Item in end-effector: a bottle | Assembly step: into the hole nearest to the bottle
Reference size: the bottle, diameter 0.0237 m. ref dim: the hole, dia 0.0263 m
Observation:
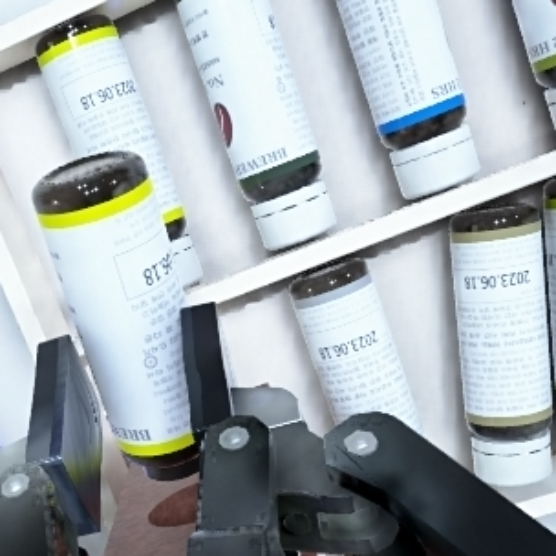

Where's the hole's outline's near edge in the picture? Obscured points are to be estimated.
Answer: [210, 517]
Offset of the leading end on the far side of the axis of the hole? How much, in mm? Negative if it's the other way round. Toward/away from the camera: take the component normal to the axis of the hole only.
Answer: +5.9
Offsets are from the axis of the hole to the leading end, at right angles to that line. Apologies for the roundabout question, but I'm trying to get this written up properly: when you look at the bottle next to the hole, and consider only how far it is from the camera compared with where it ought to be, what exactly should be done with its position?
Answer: Move it closer to the camera
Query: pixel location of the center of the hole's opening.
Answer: [203, 498]
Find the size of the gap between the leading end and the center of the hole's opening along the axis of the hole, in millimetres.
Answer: 8.7 mm
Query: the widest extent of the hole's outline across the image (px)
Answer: 118 px
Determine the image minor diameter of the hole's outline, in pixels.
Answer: 37 px
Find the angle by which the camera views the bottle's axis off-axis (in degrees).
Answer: 59 degrees
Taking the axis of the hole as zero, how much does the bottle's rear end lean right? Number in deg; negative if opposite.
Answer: +3
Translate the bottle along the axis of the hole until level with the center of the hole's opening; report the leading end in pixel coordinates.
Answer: [191, 494]
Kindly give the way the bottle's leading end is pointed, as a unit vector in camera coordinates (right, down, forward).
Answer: [0.28, 0.84, 0.46]
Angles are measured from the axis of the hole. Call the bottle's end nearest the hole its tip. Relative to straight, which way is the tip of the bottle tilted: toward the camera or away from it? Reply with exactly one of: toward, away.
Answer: away
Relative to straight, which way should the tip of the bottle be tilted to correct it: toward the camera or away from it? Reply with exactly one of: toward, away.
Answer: toward
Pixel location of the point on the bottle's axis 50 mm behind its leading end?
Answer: [113, 258]
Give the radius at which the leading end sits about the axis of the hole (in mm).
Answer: 6.2 mm
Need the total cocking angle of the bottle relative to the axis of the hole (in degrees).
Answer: 16 degrees
